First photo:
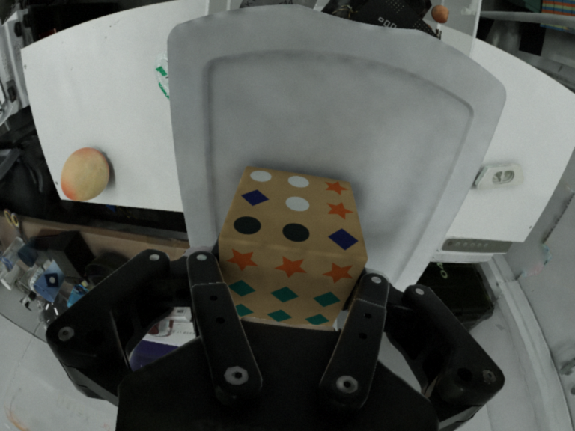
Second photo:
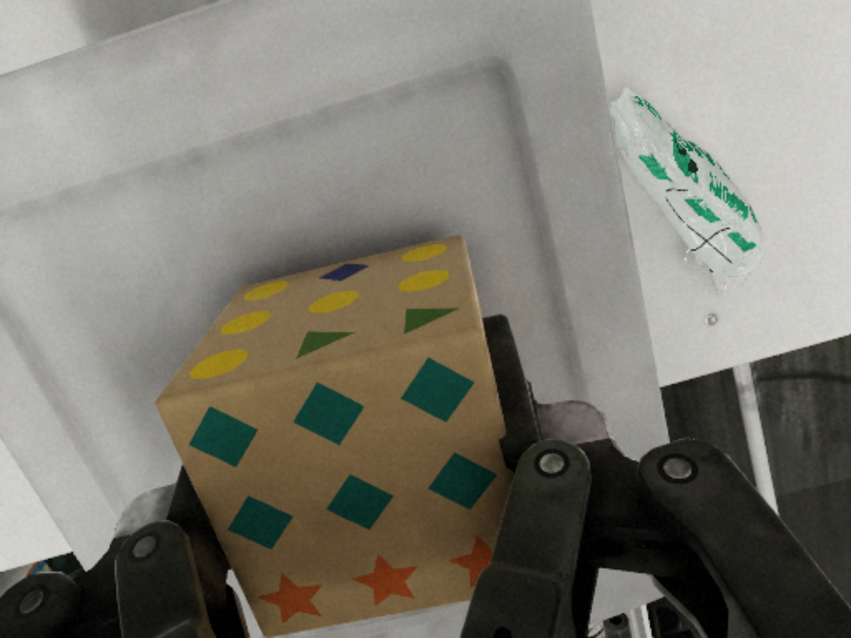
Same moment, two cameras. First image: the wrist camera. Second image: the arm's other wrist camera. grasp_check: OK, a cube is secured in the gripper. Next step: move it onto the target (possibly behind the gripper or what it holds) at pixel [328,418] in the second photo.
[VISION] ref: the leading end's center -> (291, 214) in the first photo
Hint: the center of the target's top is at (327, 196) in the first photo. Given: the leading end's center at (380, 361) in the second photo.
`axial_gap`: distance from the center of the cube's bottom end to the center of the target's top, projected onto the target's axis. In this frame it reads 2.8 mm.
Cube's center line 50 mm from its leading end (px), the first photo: (285, 280)
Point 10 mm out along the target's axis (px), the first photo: (328, 206)
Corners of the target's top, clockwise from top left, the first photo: (205, 45), (478, 94), (391, 286), (218, 269)
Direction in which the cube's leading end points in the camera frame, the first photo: [0.06, -0.62, 0.78]
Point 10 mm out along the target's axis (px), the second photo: (323, 438)
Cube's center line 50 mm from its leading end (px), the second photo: (363, 476)
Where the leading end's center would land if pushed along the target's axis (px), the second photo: (380, 356)
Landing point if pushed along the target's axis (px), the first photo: (291, 211)

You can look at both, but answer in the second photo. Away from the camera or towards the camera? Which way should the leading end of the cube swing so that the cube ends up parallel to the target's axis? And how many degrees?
0°

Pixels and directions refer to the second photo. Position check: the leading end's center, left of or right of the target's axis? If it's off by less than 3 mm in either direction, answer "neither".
Right

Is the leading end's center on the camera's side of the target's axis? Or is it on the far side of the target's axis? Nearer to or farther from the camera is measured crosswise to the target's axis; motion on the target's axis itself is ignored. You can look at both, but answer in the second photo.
Camera's side

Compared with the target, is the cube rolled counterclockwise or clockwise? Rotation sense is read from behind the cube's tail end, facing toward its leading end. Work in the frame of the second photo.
Clockwise

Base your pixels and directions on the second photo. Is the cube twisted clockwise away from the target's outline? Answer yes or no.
Yes

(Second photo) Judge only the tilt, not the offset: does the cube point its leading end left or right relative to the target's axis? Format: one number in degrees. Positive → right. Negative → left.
0

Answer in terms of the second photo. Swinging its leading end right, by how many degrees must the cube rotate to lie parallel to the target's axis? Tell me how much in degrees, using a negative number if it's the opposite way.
0

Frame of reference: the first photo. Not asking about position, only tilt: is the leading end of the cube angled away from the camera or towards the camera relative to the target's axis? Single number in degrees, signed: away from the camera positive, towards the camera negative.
0

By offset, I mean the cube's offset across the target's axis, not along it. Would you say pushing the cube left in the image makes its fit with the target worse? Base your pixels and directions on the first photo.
Yes

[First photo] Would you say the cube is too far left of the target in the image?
Yes
